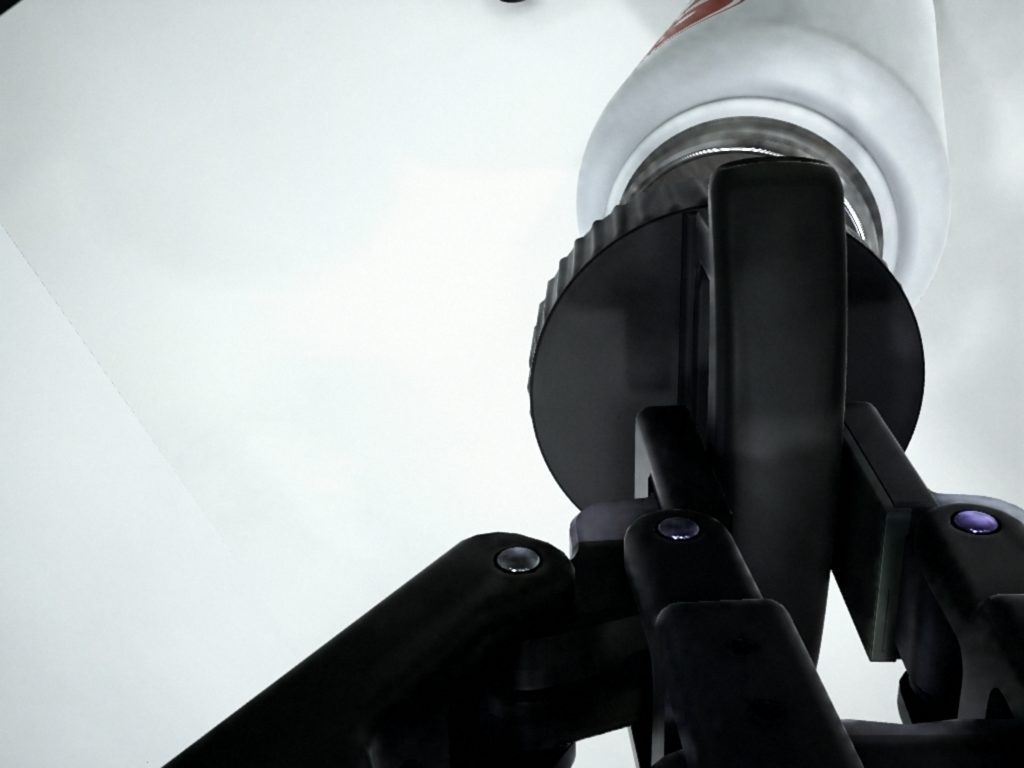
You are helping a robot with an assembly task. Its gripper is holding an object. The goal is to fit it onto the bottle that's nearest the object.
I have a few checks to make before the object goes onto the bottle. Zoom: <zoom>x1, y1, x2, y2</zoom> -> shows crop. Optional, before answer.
<zoom>404, 70, 1024, 690</zoom>
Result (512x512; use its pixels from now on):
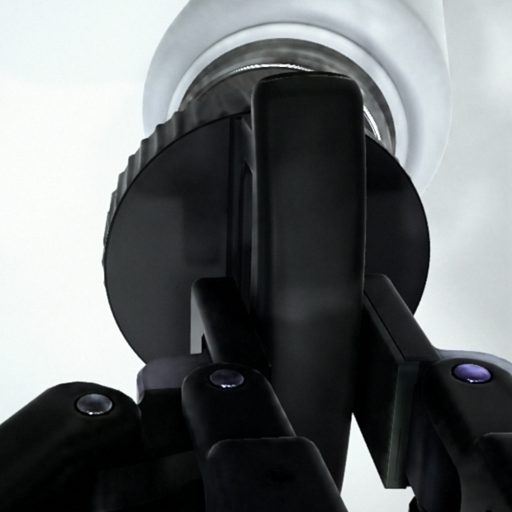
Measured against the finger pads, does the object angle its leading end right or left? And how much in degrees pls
right, 0.2°
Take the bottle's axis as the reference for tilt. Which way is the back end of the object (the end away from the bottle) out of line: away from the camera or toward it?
Toward it
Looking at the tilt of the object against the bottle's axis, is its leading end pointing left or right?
left
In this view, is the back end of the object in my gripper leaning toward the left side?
No
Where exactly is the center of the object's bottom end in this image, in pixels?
(251, 231)
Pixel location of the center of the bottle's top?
(273, 167)
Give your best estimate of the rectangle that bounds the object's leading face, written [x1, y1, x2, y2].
[106, 86, 399, 359]
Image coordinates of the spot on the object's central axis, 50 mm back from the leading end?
(287, 329)
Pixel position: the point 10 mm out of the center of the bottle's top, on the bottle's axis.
(268, 183)
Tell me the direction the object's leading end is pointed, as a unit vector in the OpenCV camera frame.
[0.03, -0.39, 0.92]
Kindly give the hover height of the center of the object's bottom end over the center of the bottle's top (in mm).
36 mm
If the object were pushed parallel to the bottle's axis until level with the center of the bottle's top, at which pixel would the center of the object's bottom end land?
(272, 168)
